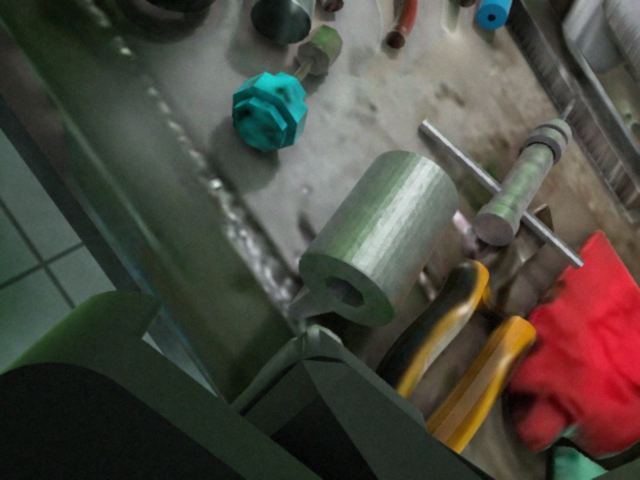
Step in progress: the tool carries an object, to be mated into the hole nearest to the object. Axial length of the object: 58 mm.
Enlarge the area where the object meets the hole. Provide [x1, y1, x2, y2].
[300, 270, 430, 400]
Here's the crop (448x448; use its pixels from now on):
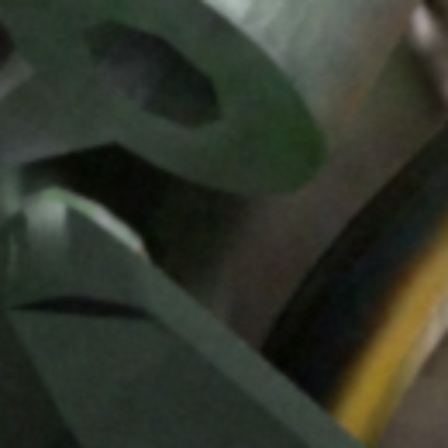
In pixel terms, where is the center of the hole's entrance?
(151, 75)
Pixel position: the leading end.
(94, 228)
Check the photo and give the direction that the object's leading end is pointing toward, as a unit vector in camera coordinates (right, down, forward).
[0.52, -0.71, 0.47]
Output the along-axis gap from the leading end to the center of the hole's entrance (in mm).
17 mm
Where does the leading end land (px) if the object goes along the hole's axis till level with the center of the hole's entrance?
(193, 76)
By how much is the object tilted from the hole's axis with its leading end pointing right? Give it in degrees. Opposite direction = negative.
-1
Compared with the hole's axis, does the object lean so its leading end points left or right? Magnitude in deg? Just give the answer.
left, 1°
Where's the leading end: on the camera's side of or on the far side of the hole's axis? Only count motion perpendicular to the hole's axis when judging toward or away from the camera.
camera's side
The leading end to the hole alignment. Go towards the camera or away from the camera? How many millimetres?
away, 4 mm
